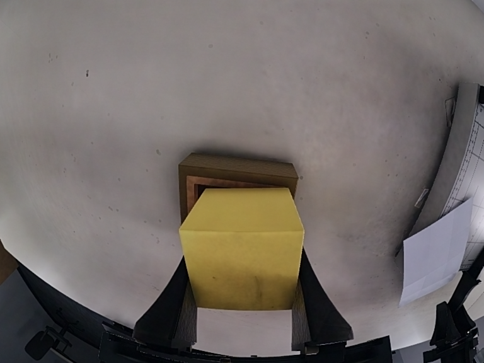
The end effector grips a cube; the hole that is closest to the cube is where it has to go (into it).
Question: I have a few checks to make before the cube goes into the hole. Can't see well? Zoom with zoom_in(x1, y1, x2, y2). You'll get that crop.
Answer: zoom_in(140, 120, 330, 310)
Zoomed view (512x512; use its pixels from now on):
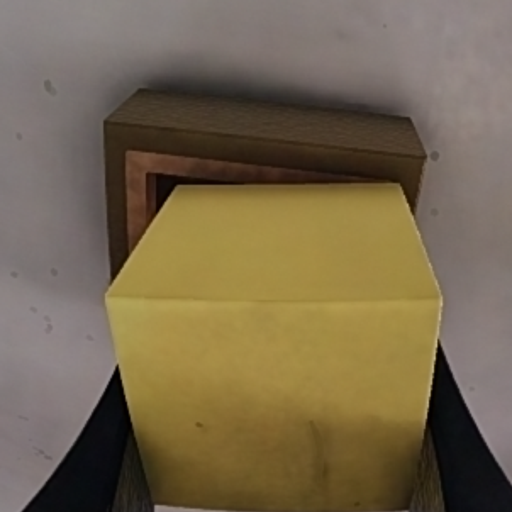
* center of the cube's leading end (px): (289, 282)
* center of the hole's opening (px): (248, 278)
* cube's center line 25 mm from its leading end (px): (285, 332)
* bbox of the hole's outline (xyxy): [145, 171, 369, 365]
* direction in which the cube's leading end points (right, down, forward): [0.07, -0.31, 0.95]
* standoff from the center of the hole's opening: 3 mm
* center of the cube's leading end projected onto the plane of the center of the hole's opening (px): (290, 275)
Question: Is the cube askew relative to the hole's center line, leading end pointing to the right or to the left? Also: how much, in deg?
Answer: 0°
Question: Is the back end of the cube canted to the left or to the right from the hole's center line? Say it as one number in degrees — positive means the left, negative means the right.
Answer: 0
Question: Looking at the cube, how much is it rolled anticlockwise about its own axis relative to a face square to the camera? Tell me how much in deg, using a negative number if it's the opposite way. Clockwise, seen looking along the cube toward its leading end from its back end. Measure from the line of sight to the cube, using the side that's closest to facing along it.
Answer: 6
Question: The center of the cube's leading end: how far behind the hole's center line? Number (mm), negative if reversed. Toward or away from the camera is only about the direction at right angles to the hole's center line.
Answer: -3
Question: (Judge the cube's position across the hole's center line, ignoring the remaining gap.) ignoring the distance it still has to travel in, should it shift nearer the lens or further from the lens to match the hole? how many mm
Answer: further from the lens, 3 mm
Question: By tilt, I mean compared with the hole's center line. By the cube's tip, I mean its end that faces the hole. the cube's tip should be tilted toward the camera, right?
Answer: yes
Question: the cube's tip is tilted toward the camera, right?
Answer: no
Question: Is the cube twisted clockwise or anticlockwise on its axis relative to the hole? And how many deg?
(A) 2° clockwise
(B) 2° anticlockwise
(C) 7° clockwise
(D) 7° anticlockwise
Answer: D
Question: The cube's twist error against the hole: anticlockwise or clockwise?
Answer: The twist error is anticlockwise.
